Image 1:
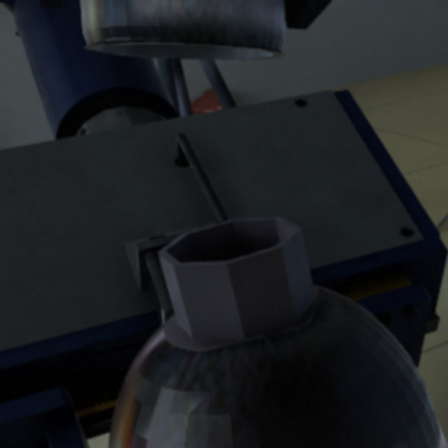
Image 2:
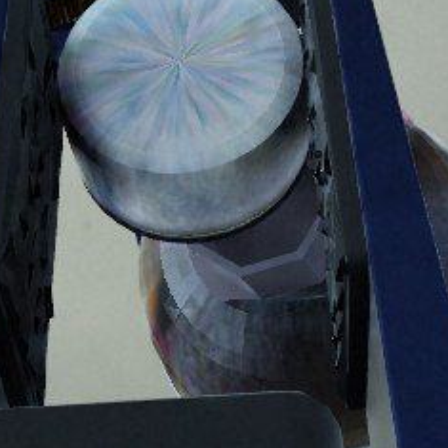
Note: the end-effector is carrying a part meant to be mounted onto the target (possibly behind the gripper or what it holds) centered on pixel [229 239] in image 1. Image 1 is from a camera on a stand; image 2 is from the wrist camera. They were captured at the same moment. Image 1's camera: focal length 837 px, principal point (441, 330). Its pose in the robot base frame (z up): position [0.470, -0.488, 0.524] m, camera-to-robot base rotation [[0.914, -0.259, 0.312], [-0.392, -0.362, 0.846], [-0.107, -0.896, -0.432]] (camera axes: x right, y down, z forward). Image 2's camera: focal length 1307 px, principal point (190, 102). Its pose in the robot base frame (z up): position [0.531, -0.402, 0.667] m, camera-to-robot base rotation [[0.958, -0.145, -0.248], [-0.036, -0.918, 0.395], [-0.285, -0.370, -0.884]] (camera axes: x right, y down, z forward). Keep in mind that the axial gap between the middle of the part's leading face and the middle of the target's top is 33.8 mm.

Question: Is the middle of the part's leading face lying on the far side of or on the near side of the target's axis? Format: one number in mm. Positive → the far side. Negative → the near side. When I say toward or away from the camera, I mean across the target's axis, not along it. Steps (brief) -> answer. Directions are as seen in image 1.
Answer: Image 1: leading end at (187, 52), target at (229, 239)
Image 2: leading end at (192, 136), target at (253, 194)
Let g be the gap along the axis, d the offset away from image 1's camera, and s the offset to the right in image 1
s ≈ 0.2 mm
In image 1 it looks 31.5 mm out along the axis: 0.96 g + 0.3 d = 31.5
In image 2 it looks -1.6 mm across the axis (right is positive): 0.63 d + 0.78 s = -1.6
Solving: g = 33.7 mm, d = -2.8 mm
Final answer: -2.8
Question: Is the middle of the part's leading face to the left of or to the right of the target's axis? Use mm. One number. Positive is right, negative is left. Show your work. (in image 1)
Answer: Leading end at (187, 52), target at (229, 239)
Gap along the axis ≈ 33.8 mm
Pushed straight on, it lands at (231, 243)
Its miss has a component of 0.9 px right
Scale that way ≈ 5.53 px/mm
Offset = 0.9 / 5.53 = 0.2 mm
Final answer: 0.2
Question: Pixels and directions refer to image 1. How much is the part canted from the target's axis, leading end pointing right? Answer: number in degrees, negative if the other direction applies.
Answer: -10
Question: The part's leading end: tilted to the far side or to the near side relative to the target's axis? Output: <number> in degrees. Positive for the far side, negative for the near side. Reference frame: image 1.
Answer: -10
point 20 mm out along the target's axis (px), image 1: (205, 132)
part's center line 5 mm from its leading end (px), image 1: (186, 20)
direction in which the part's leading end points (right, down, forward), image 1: [-0.01, 0.97, 0.24]
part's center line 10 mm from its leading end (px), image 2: (184, 97)
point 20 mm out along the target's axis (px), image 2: (219, 152)
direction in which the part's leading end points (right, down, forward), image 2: [0.10, 0.52, 0.85]
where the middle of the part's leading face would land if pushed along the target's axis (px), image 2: (253, 210)
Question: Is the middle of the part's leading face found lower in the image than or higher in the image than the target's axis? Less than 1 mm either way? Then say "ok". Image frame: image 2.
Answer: lower
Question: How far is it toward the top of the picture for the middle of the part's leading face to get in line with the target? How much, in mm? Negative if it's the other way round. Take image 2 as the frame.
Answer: 2.7
